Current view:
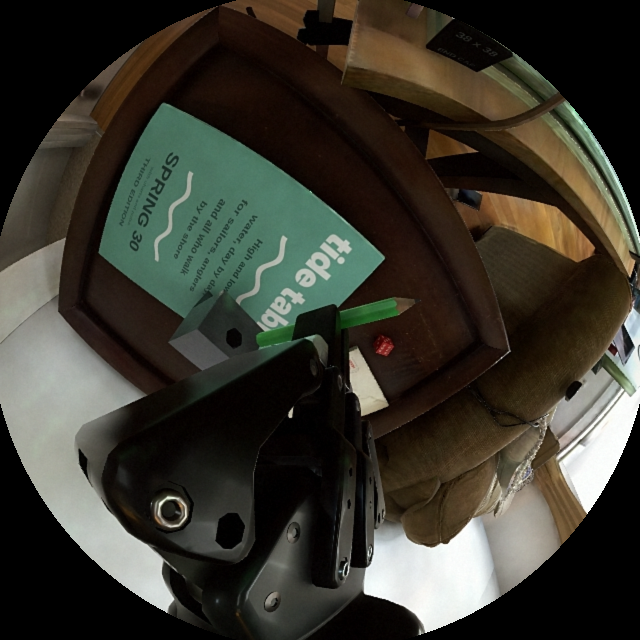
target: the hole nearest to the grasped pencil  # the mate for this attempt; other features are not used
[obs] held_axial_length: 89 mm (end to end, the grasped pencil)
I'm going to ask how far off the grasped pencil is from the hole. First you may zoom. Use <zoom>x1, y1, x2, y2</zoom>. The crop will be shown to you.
<zoom>210, 300, 320, 410</zoom>
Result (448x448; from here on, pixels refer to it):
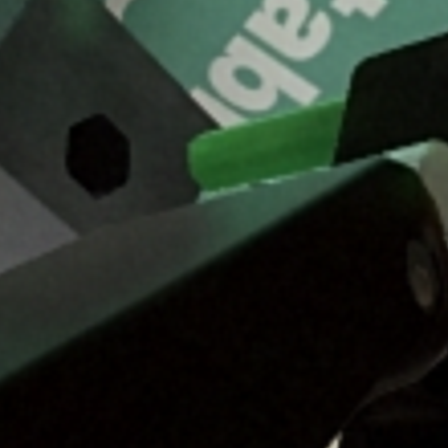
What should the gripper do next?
Swing the grasped pencil's tail end 9° toward the camera, pivoting on its leading end. Move the grasped pencil 5.0 mm up in the image and 9.8 mm toward the camera. Then push it straight in.
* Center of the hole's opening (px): (98, 155)
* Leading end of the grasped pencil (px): (205, 163)
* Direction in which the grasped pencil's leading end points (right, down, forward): [-0.90, 0.23, 0.36]
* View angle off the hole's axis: 37°
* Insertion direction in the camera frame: [-0.83, 0.22, 0.51]
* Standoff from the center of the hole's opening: 11.4 mm
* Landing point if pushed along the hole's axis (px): (156, 175)
